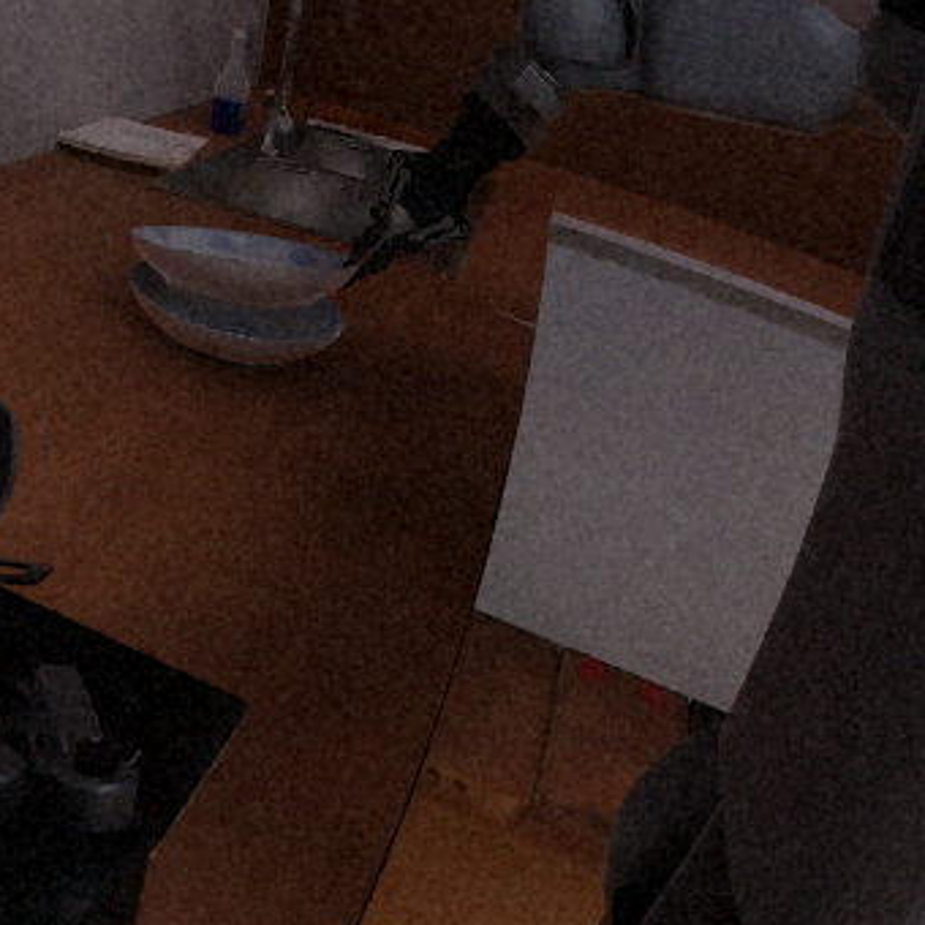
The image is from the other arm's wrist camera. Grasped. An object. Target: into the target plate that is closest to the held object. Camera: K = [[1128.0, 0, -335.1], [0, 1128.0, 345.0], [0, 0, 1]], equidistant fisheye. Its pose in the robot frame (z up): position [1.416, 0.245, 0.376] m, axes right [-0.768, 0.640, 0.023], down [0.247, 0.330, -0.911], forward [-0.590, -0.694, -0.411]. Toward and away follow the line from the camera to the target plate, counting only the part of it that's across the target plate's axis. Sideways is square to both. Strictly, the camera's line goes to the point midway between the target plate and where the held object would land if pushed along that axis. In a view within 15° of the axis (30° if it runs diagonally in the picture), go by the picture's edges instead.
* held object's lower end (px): (239, 293)
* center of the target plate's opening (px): (238, 295)
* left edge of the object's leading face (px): (166, 282)
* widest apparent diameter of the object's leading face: 146 px
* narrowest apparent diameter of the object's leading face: 24 px
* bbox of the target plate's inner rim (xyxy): [132, 256, 341, 341]
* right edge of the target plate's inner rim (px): (342, 321)
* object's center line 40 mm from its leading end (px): (244, 247)
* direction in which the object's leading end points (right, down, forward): [-0.03, 0.97, 0.25]
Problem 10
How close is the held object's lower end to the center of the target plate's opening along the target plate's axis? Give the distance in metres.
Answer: Unclear at this size: roughly 0.0000 to 0.0280 m. A closer look would settle it.
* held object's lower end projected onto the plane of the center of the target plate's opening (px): (236, 307)
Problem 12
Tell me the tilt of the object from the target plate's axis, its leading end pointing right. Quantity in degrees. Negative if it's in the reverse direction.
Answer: 5
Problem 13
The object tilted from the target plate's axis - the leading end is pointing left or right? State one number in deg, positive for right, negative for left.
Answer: 5
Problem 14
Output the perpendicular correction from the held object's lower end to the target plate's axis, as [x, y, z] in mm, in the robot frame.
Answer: [-31.6, -11.4, 0.0]
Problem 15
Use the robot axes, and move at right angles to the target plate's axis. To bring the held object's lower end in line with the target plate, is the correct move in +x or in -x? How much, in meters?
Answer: Can't tell exactly from this view: somewhere between 0.0520 m -x and 0.0280 m -x. A closer look or another angle would help.
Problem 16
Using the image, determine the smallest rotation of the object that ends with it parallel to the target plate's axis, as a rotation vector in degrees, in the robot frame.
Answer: [-7, 7, 0]
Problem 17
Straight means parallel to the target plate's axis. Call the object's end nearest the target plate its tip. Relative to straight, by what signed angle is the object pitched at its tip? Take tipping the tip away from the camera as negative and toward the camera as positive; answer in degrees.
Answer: +9°
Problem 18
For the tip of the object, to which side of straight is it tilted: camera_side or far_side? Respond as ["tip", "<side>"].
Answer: ["tip", "camera_side"]
